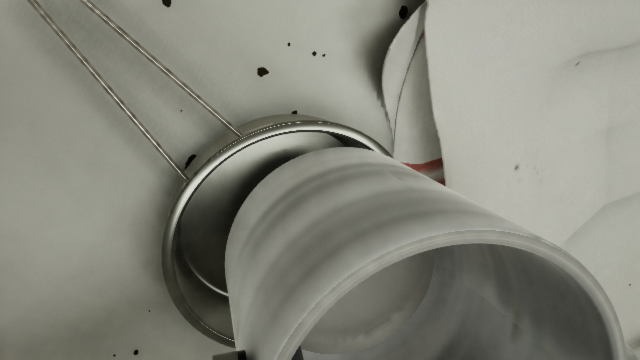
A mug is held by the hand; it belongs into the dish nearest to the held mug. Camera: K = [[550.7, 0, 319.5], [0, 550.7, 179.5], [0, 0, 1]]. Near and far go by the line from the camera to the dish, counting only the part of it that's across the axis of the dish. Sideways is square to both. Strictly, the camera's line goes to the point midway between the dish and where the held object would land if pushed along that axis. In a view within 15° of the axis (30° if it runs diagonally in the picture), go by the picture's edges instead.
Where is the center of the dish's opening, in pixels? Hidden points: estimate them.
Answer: [297, 246]
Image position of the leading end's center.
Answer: [337, 256]
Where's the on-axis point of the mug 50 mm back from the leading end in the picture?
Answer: [382, 319]
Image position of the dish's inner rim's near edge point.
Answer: [235, 153]
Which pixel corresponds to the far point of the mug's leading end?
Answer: [389, 337]
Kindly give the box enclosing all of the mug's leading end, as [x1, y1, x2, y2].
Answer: [226, 147, 441, 357]
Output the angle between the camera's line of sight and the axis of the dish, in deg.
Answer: 35°
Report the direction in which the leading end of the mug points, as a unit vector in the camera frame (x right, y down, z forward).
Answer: [-0.22, -0.22, 0.95]
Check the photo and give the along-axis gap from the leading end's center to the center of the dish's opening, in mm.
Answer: 11 mm
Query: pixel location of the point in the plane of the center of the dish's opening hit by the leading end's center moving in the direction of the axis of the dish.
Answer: [327, 242]
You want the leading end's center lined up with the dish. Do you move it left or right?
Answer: Left
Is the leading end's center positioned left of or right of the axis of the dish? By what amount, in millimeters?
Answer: Right, 11 mm
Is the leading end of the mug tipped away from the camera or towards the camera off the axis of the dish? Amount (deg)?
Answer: Away, 12°
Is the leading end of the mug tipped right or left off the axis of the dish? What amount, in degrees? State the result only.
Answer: 0°
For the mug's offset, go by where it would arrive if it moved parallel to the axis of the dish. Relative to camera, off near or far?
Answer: Far
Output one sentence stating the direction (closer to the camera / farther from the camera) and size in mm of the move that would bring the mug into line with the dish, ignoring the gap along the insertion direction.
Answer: Move it 6 mm closer to the camera.
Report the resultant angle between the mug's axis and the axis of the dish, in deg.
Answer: 12°
